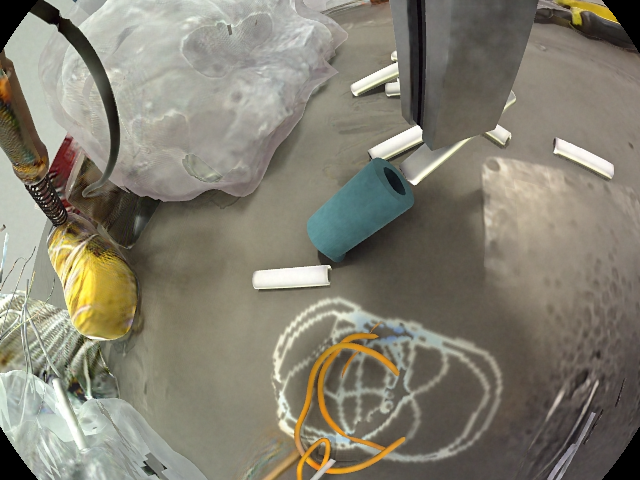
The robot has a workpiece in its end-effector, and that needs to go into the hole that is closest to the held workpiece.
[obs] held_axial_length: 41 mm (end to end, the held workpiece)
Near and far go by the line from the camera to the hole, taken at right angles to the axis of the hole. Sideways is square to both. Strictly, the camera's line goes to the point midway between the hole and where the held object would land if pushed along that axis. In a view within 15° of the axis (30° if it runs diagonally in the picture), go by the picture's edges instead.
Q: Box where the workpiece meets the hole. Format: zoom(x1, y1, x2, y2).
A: zoom(360, 130, 460, 230)
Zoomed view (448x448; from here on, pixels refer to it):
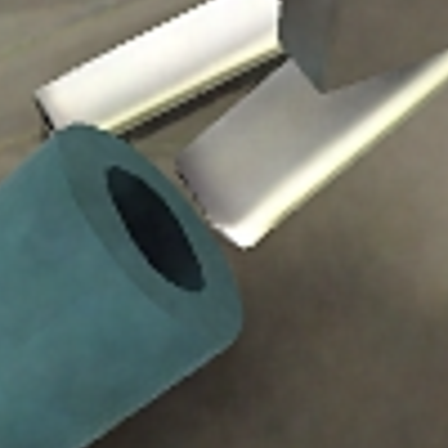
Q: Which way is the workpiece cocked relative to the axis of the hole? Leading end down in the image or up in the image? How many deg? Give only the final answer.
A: 1° down
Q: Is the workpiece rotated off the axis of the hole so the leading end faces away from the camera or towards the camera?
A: towards
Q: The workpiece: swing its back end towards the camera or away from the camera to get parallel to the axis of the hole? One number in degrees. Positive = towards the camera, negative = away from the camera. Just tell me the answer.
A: +8
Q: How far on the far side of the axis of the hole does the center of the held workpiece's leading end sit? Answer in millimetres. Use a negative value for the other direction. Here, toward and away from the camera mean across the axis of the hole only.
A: +1.2
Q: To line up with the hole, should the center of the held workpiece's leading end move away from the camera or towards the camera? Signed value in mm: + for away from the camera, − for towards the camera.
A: -1.2
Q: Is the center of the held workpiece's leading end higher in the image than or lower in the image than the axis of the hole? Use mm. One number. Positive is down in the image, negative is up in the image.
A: +0.9
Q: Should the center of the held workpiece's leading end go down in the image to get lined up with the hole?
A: no
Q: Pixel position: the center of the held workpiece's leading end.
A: [207, 205]
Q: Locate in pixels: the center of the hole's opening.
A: [155, 228]
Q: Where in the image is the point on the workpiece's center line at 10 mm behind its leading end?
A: [320, 111]
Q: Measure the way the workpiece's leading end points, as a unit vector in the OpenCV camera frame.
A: [-0.63, 0.53, 0.56]
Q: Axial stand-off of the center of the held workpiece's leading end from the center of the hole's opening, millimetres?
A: 3.5 mm
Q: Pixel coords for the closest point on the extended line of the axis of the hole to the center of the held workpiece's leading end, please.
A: [194, 197]
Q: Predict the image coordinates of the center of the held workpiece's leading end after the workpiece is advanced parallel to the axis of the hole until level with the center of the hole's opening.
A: [169, 235]
